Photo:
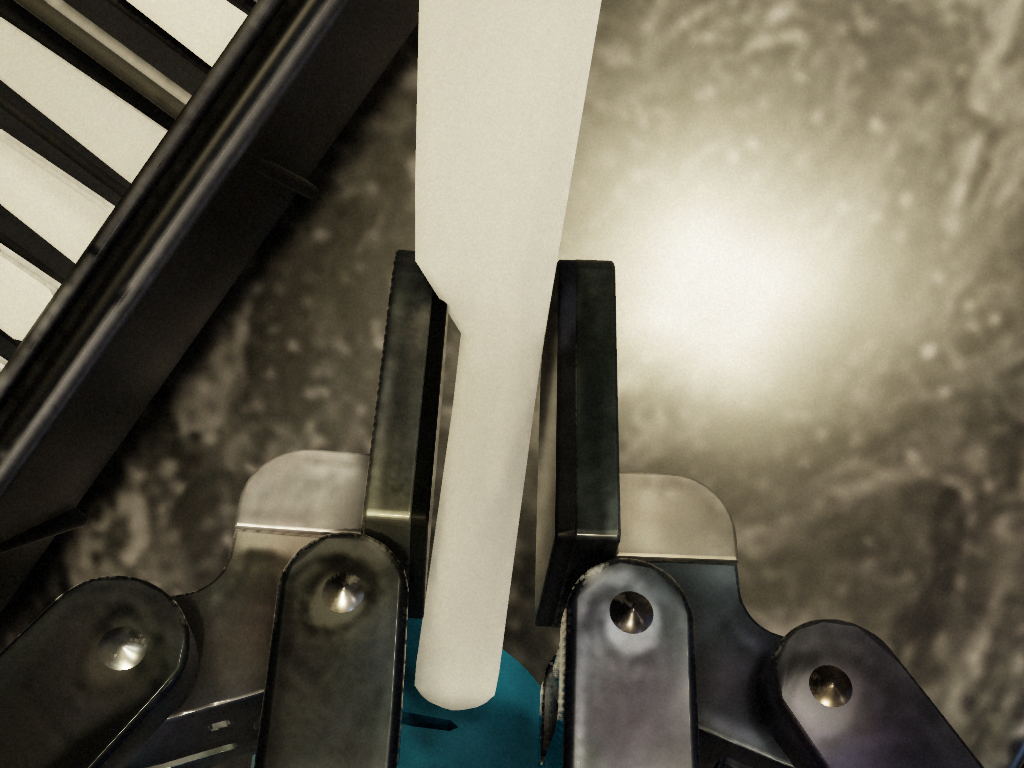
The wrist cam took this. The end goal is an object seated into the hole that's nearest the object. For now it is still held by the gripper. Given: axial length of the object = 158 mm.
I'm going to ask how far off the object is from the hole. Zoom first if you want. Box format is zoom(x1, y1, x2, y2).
zoom(310, 440, 620, 750)
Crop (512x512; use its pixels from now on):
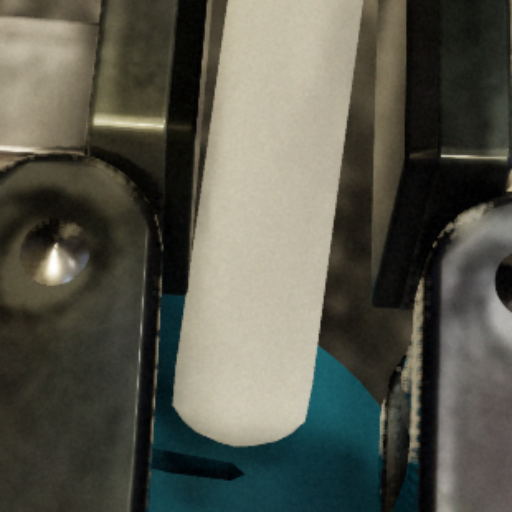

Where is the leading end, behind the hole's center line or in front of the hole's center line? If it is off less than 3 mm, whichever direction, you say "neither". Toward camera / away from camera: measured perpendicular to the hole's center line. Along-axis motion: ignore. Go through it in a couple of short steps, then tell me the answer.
Leading end at [236, 439], hole at [173, 462]
Gap along the axis ≈ 1.0 mm
Pushed straight in, it lands at [234, 447]
Its miss has a component of 31.1 px away from the viewer
Scale that way ≈ 7.93 px/mm
Offset = 31.1 / 7.93 = 3.9 mm
Answer: Behind

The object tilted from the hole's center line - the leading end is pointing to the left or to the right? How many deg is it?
Right, 6°

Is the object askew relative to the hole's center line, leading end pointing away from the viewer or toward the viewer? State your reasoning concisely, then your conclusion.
If it were straight, the object would be seen about 44° from end-on
It's seen about 30° from end-on
Its rear end leans 44 - 30 = 14° toward the viewer, so its leading end points away from the viewer
Answer: Away

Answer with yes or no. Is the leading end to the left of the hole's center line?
No

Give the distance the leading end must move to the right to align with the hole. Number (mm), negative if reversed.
-5.2

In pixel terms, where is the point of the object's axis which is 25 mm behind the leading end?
[250, 288]

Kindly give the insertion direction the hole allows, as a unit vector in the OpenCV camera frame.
[-0.22, 0.84, 0.50]

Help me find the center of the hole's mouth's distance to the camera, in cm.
18.8 cm

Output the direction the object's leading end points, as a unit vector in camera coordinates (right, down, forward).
[-0.08, 0.72, 0.69]
